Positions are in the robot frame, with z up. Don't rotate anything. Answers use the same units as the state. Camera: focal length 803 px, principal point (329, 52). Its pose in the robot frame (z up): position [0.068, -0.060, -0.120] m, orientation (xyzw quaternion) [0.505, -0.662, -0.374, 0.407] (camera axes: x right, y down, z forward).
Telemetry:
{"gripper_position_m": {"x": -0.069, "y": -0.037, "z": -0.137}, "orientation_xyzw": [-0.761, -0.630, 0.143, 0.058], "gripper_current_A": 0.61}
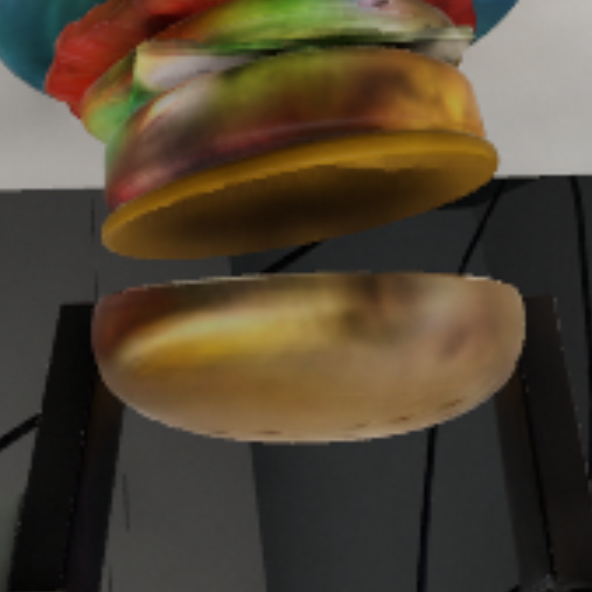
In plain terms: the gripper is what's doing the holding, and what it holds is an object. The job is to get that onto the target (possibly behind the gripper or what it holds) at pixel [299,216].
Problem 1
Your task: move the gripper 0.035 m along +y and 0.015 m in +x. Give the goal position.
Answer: {"x": -0.054, "y": -0.002, "z": -0.137}
